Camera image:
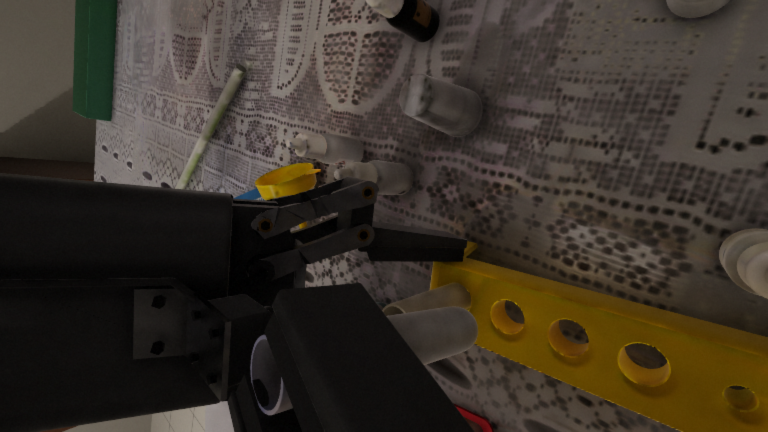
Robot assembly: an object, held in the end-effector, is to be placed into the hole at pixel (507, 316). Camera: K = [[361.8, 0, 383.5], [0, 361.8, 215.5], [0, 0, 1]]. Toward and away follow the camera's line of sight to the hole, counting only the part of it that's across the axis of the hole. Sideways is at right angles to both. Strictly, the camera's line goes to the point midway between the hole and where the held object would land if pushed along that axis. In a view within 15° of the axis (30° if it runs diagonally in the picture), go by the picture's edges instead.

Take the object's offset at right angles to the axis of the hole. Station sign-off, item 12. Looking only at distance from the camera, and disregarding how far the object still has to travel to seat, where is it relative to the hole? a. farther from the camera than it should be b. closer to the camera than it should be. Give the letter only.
b
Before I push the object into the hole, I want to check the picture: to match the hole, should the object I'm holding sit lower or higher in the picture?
lower
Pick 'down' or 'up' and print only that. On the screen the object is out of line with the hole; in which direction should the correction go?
down
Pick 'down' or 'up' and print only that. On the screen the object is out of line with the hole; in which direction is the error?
up
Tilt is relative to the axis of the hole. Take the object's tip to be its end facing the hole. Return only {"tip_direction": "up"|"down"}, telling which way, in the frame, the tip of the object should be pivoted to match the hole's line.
{"tip_direction": "up"}
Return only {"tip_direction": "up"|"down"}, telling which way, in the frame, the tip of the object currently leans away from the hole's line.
{"tip_direction": "down"}
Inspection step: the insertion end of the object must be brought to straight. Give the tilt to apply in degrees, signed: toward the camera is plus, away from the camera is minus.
-3°
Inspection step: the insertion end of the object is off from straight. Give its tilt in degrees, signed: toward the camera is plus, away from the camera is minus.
3°
